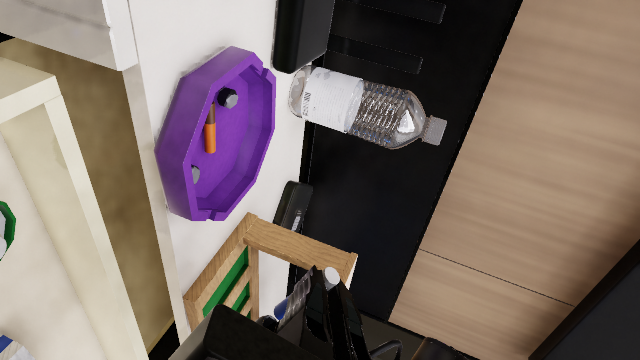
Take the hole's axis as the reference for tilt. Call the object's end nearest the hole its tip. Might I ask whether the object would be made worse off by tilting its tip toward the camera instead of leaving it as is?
No
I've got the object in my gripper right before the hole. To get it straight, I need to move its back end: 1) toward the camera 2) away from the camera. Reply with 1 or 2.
2
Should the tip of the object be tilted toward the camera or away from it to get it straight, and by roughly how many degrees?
Toward the camera, 9°
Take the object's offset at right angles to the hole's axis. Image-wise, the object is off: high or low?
High
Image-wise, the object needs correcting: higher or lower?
Lower
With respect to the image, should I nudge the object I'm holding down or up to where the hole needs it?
down
